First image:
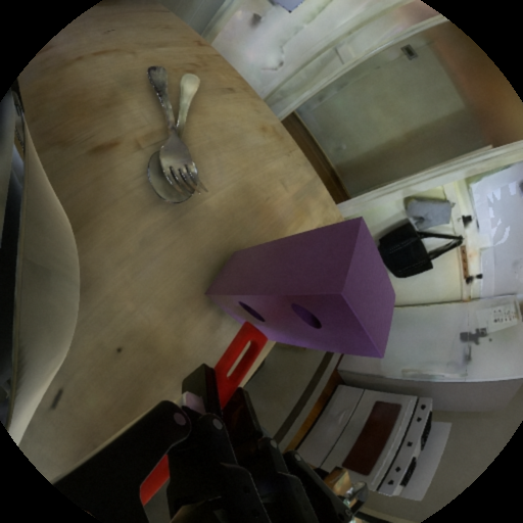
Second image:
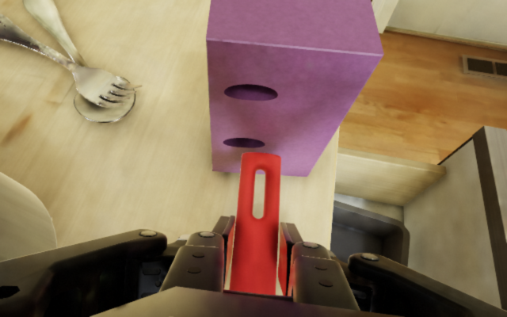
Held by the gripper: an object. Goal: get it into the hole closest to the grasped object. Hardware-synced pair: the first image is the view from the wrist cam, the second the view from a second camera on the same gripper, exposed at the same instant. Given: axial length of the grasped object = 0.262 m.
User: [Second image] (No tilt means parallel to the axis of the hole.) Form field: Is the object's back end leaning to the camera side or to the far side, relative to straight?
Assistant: The back end leans 2.2° to the far side.

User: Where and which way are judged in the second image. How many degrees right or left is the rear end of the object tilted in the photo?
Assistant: 3.6° left.

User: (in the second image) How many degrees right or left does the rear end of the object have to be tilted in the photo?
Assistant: 3.6° right.

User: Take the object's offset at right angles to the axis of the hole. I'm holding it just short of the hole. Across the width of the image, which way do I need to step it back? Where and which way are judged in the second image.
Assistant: To the left.
